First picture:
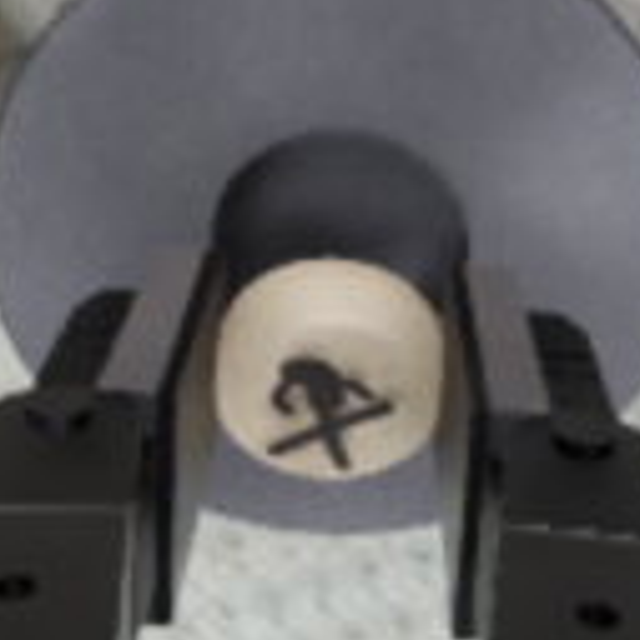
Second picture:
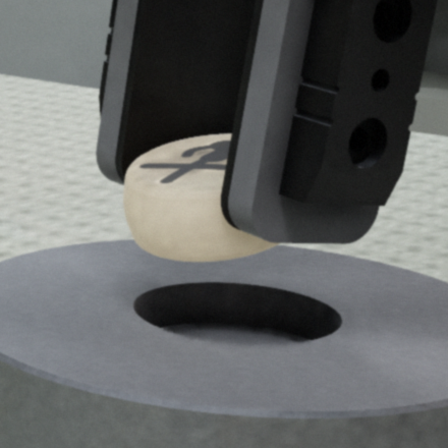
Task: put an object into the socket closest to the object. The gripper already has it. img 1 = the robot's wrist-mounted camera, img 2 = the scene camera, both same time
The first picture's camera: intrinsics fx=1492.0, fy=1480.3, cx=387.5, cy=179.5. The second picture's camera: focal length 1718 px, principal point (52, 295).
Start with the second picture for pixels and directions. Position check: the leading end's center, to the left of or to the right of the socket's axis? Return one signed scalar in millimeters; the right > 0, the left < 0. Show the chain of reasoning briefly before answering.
Leading end at (217, 231), socket at (237, 311)
Gap along the axis ≈ 12.3 mm
Pushed straight in, it lands at (210, 315)
Its miss has a component of 25.9 px to the left
Scale that way ≈ 7.02 px/mm
Offset = 25.9 / 7.02 = 3.7 mm
Answer: -3.7
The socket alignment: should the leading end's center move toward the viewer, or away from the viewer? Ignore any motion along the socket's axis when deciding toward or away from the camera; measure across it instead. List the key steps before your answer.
The second picture: leading end at (217, 231), socket at (237, 311)
The first picture: leading end at (332, 336), socket at (339, 248)
Let g be the gap along the axis, d the offset away from the second picture's camera, and s the offset to the right in the second picture
s ≈ -3.7 mm
In the second picture it looks 11.0 mm out along the axis: 0.96 g + 0.29 d = 11.0
In the first picture it looks -0.1 mm across the axis (right is positive): -0.79 d + 0.61 s = -0.1
Solving: g = 12.3 mm, d = -2.7 mm
Answer: away
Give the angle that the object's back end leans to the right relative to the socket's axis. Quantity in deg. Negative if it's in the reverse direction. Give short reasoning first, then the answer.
Leading end at (217, 231)
10 mm back along its center line: (210, 164)
If it were straight, that would be at (222, 162)
The difference has a component of 12.2 px to the left
At about 7.25 px/mm, that's 12.2 / 7.25 = 1.7 mm
Its back end leans asin(1.7 / 10) = 10° that way, so its leading end points to the right
Answer: -10
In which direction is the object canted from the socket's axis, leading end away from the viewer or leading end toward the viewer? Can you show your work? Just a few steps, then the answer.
Leading end at (217, 231)
10 mm back along its center line: (210, 164)
If it were straight, that would be at (222, 162)
The difference has a component of 2.0 px toward the viewer
At about 1.5 px/mm, that's 2.0 / 1.5 = 1.3 mm
Its back end leans asin(1.3 / 10) = 7° that way, so its leading end points away from the viewer
Answer: away
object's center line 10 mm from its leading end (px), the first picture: (327, 401)
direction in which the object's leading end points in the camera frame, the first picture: [0.01, -0.60, 0.80]
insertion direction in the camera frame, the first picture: [0.00, -0.41, 0.91]
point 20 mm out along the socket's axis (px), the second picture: (248, 175)
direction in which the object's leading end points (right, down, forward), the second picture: [0.14, 0.91, 0.39]
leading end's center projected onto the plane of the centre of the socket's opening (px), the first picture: (336, 283)
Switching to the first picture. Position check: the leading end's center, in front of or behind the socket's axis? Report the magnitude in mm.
behind, 4.6 mm
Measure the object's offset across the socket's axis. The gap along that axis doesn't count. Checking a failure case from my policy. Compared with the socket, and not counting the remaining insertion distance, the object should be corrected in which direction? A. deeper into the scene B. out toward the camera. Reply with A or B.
B
